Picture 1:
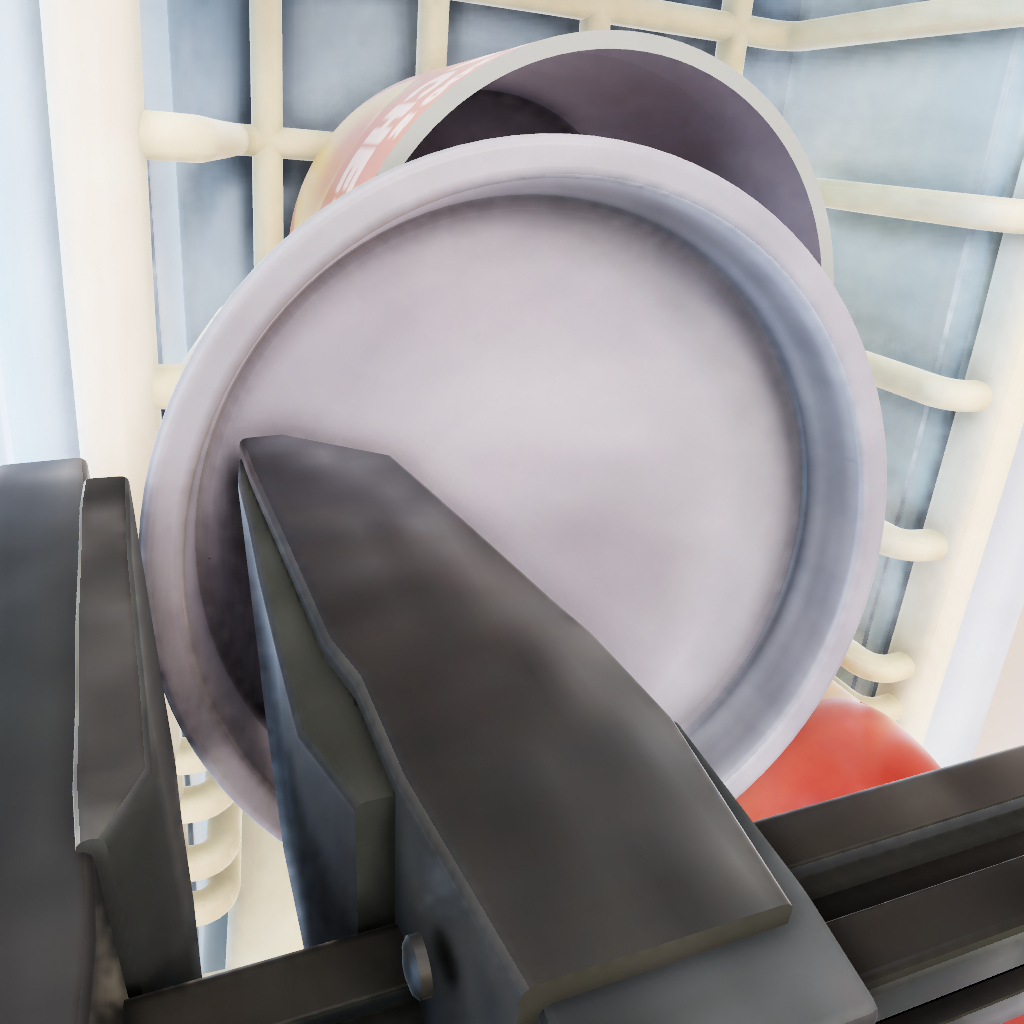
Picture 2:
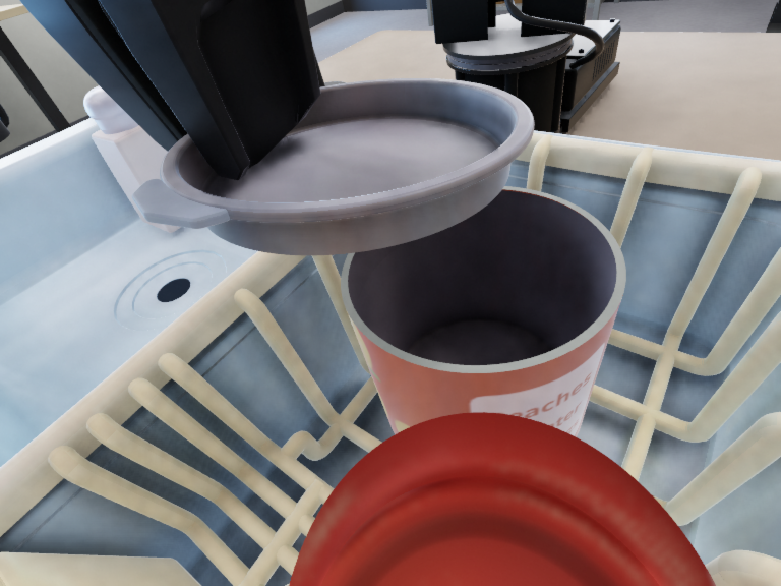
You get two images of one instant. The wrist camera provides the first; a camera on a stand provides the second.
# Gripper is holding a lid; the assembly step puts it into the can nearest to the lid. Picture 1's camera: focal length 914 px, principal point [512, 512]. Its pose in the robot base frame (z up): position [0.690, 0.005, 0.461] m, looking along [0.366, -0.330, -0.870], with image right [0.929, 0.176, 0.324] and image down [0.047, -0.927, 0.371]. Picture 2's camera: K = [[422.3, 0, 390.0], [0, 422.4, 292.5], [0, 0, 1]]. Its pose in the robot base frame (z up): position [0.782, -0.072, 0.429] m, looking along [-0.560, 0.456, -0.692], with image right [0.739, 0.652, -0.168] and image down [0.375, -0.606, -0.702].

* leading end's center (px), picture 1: [528, 529]
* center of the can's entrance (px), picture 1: [604, 331]
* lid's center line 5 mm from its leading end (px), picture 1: [548, 545]
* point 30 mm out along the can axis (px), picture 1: [741, 398]
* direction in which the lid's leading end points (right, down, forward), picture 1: [-0.33, -0.26, 0.91]
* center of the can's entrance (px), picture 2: [473, 259]
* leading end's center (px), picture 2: [353, 170]
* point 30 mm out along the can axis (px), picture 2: [468, 135]
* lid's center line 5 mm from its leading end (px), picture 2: [349, 144]
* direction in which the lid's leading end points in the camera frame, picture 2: [0.10, 0.77, 0.63]
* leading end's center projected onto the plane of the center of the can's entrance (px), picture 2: [379, 271]
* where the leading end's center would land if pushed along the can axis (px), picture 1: [450, 440]
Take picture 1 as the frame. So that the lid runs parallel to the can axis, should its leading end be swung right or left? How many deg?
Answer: right, 0.3°
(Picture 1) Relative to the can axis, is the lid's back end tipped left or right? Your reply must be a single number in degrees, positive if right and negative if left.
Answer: 0.3
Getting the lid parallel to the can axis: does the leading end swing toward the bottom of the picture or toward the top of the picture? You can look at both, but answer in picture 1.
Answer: up
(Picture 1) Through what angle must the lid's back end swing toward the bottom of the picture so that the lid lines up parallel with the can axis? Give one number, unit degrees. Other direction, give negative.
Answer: 6.7
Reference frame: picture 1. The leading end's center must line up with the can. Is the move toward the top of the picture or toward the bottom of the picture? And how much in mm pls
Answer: up, 11.4 mm
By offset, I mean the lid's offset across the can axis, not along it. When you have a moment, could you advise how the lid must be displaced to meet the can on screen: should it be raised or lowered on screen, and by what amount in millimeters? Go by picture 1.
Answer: Raised, 11.4 mm
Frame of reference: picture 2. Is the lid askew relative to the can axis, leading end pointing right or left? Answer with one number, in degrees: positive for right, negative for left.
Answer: -3.9
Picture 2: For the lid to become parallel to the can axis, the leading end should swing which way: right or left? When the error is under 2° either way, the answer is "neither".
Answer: right
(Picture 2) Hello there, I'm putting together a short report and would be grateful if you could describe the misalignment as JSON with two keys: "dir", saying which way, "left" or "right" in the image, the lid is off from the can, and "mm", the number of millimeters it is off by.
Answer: {"dir": "left", "mm": 22.2}
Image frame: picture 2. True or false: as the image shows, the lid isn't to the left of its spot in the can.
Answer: False
